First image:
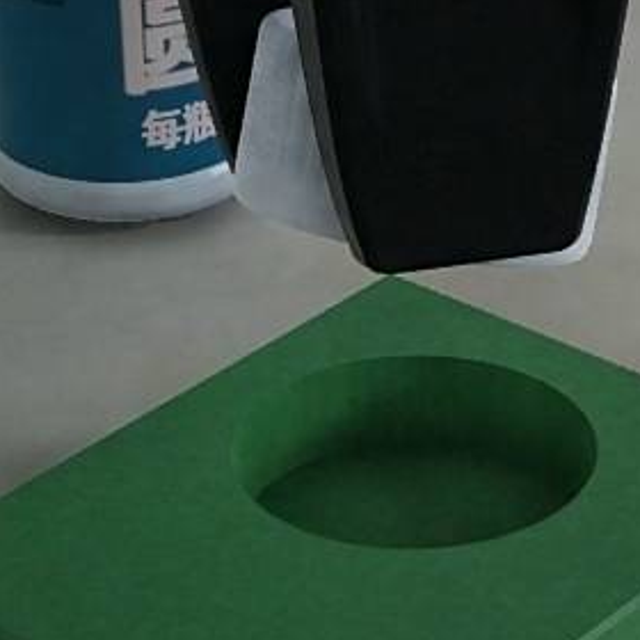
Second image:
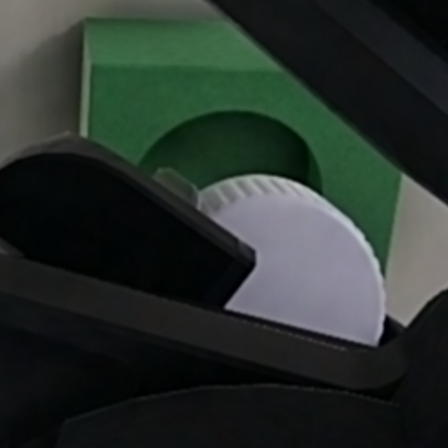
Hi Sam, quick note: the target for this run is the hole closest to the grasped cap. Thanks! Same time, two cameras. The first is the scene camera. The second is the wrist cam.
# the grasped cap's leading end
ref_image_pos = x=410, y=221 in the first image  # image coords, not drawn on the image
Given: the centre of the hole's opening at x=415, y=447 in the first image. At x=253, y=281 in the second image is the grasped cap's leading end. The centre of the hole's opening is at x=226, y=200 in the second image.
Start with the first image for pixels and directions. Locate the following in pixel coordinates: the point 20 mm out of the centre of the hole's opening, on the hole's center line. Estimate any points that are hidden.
x=412, y=278
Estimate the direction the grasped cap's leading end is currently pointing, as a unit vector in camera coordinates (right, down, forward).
[-0.18, 0.96, 0.21]
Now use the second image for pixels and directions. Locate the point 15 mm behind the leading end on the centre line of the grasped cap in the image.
x=269, y=305
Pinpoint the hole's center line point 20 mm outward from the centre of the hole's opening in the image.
x=245, y=257
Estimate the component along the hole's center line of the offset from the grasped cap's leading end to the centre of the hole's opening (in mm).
26.7 mm
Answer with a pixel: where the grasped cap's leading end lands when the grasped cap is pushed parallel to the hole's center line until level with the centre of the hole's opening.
x=227, y=202
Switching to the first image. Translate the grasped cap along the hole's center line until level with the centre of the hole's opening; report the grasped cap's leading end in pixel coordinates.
x=414, y=449
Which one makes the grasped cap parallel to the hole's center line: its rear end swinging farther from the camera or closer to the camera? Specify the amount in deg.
Closer, 17°
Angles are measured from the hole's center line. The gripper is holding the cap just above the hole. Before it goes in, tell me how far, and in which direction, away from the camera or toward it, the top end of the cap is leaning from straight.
17 degrees, away from the camera
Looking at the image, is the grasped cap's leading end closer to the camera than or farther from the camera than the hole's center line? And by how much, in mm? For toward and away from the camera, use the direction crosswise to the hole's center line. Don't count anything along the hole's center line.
Closer, 0.4 mm
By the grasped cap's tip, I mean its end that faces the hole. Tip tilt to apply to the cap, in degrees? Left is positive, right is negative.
-10°
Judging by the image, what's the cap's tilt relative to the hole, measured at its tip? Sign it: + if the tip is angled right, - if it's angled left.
-10°
